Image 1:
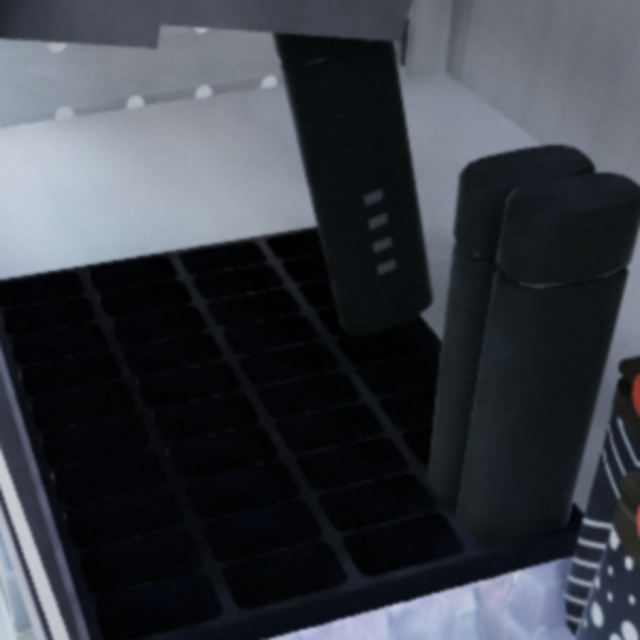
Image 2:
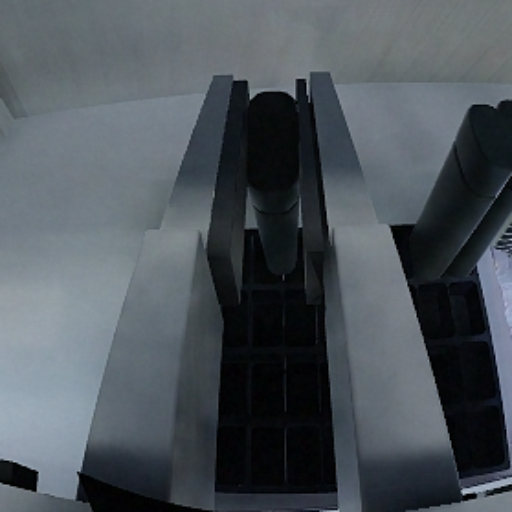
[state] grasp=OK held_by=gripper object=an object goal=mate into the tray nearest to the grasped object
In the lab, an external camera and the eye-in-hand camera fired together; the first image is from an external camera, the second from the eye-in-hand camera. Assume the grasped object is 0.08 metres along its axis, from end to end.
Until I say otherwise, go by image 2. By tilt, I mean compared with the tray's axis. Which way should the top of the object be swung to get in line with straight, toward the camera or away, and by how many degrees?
Away from the camera, 14°
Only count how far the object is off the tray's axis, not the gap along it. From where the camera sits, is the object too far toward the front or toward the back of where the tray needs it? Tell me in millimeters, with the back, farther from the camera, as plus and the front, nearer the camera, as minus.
+3.1 mm
